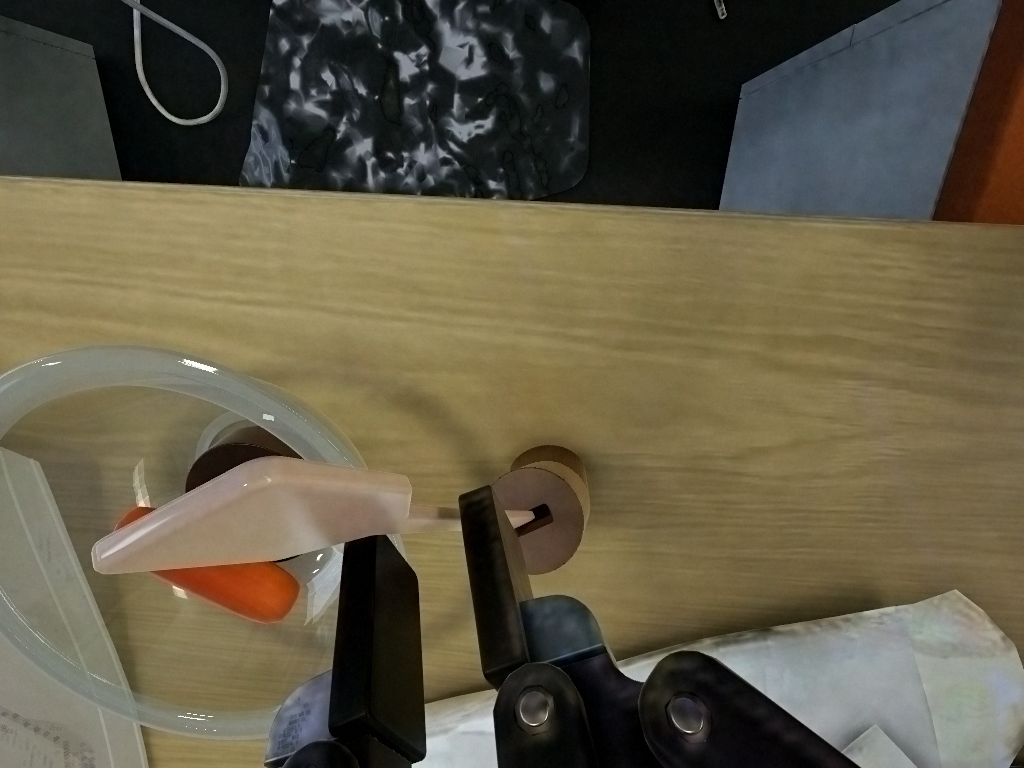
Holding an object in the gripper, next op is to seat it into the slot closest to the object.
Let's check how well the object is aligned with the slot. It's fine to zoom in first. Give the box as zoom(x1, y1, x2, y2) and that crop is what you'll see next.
zoom(470, 470, 580, 580)
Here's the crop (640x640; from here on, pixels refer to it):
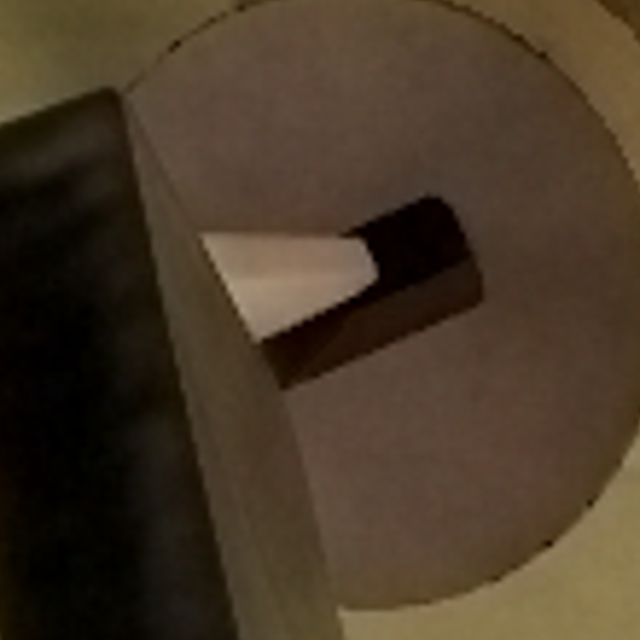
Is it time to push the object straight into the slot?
Not yet. Tilt the object's rear end 3° to the right and 9° toward the bottom of the picture, pivoting on its leading end. Shift the object 0.30 cm to the right. Then guide it straight in.
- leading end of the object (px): (295, 296)
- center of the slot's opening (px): (352, 294)
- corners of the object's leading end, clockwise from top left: (209, 311), (362, 236), (383, 282), (228, 357)
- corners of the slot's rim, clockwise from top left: (214, 290), (443, 188), (493, 299), (262, 401)
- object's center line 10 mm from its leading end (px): (257, 296)
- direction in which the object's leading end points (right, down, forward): [0.24, 0.25, 0.94]
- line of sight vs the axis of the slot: 13°
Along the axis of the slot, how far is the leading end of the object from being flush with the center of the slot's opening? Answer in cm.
Can't tell exactly when looking along the axis: roughly 0.00 to 1.30 cm. A look from the side would settle it.
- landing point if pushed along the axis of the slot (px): (306, 287)
